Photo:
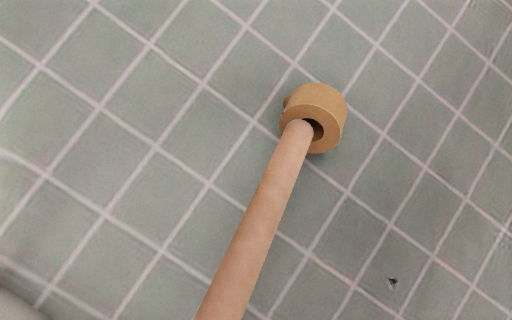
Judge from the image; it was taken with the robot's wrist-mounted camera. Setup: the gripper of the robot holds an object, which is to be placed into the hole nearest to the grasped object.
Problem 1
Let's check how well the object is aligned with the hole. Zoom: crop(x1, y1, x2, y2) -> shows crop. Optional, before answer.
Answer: crop(260, 90, 360, 190)
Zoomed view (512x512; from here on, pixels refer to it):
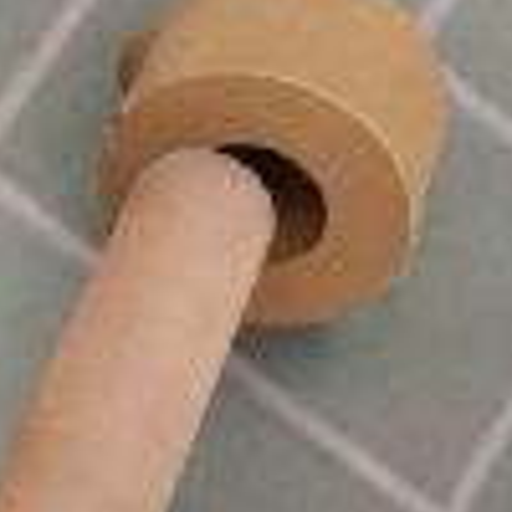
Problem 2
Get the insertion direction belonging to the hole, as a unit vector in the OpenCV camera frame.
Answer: [0.34, -0.67, 0.66]
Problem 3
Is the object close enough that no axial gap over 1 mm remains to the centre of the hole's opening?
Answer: yes
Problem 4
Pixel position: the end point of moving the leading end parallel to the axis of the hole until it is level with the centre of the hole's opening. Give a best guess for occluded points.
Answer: (213, 188)
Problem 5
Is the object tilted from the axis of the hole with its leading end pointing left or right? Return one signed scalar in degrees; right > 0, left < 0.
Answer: +1
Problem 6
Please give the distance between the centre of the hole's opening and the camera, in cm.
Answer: 19.6 cm
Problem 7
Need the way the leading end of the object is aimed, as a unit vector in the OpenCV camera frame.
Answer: [0.35, -0.68, 0.65]
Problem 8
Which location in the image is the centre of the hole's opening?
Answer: (251, 206)
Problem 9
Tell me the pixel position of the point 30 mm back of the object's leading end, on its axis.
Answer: (127, 386)
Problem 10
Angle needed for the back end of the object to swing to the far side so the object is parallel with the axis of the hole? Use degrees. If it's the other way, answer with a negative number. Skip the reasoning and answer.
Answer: -1
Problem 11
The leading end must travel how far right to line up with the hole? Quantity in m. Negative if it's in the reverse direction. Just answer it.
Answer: +0.0044
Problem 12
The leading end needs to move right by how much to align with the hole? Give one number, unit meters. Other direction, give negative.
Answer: +0.0044
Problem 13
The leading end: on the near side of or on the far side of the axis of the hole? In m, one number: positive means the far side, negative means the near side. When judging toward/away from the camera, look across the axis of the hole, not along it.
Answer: -0.0004
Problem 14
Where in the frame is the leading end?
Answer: (211, 191)
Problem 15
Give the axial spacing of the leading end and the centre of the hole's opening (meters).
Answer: 0.0006 m
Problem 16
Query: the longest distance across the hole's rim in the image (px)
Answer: 153 px
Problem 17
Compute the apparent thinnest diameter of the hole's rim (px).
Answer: 116 px
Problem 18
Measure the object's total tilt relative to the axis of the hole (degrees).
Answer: 1°
